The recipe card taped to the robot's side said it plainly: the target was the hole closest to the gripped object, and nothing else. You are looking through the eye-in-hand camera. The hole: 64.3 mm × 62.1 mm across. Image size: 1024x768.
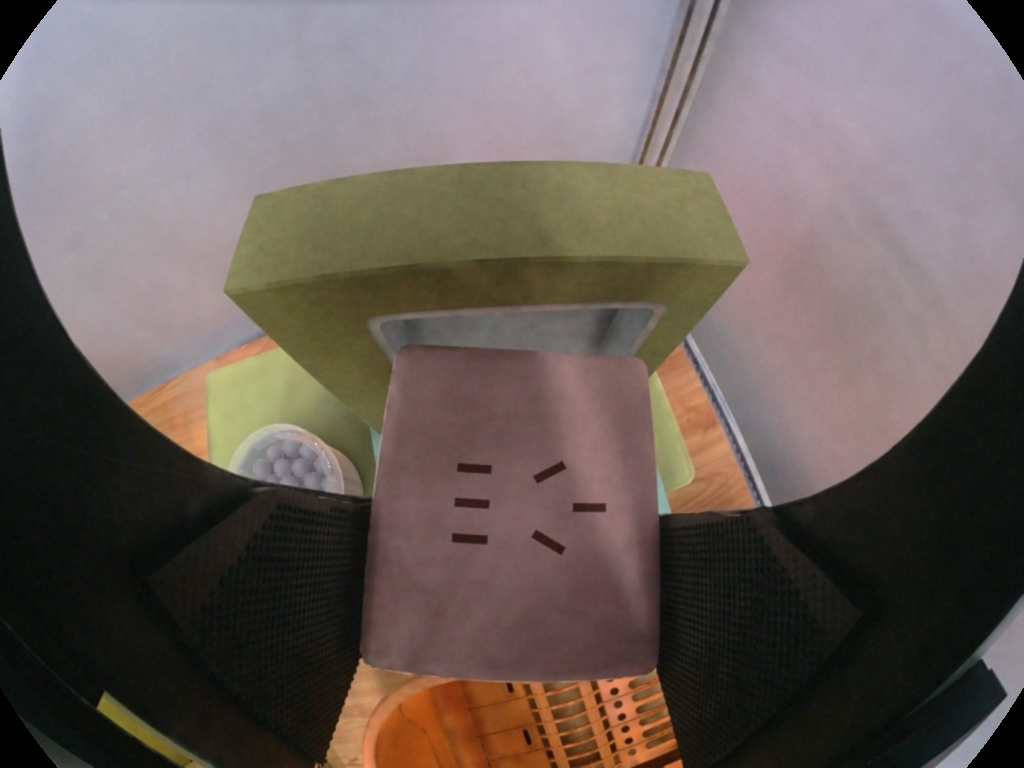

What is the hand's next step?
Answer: Swing the gripped object's back end 6° right and 6° farther from the camera, pivoting on its leading end. Shift the gripped object 3.7 mm closer to the camera. Then slide it straight in.
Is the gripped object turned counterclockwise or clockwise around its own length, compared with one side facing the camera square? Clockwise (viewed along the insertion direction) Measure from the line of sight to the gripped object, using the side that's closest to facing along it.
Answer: Clockwise
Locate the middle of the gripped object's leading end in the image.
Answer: (517, 395)
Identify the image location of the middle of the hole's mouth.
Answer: (515, 365)
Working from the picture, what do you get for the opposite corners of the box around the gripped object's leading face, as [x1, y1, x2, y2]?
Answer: [397, 339, 647, 430]
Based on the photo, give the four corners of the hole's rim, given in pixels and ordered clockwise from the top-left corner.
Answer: (375, 321), (658, 307), (599, 393), (423, 404)
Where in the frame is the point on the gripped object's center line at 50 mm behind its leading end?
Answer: (510, 573)
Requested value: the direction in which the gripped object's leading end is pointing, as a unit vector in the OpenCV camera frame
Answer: [0.04, -0.90, 0.43]
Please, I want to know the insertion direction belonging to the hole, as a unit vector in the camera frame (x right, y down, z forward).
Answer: [-0.08, -0.94, 0.34]
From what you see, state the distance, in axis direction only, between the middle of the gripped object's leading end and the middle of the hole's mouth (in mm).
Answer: 7.7 mm
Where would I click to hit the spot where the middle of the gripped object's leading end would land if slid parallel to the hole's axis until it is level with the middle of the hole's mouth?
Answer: (515, 370)
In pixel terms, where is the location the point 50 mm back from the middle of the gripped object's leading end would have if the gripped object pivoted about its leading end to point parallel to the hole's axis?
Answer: (531, 572)
